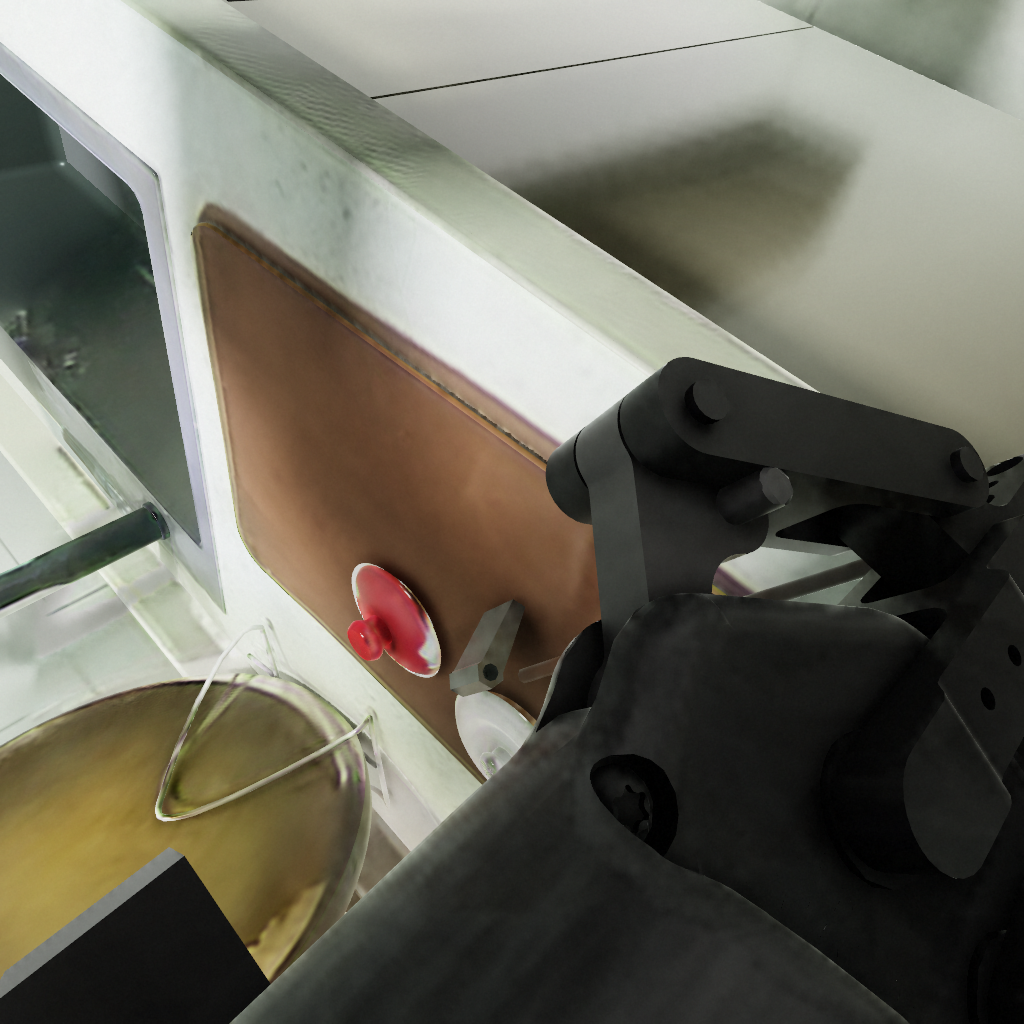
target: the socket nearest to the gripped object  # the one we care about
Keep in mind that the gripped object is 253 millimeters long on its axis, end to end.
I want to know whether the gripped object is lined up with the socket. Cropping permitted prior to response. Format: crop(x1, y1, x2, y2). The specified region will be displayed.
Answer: crop(470, 640, 570, 740)
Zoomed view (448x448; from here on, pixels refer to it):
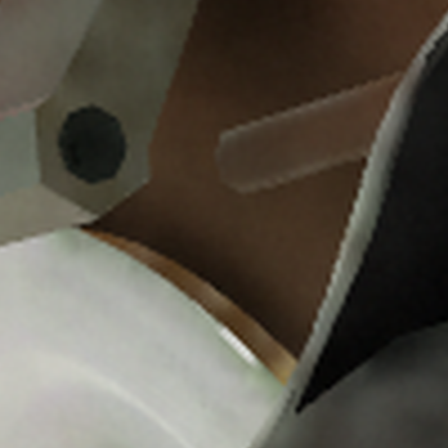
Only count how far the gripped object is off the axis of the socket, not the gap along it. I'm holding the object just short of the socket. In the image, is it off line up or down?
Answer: down
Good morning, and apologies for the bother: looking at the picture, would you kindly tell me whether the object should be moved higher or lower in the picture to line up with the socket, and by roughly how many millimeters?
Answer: Higher, by 6 mm
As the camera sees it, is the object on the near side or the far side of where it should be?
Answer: the far side
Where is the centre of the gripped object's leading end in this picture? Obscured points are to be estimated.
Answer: (233, 162)
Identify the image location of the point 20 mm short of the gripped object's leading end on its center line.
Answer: (340, 129)
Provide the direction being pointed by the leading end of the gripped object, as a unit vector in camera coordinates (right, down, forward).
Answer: [-0.48, 0.34, 0.81]
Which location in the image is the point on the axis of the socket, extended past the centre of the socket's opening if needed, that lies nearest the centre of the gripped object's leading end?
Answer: (173, 118)
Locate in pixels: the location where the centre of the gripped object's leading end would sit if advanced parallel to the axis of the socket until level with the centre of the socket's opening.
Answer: (150, 186)
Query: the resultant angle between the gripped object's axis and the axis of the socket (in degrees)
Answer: 1 degree
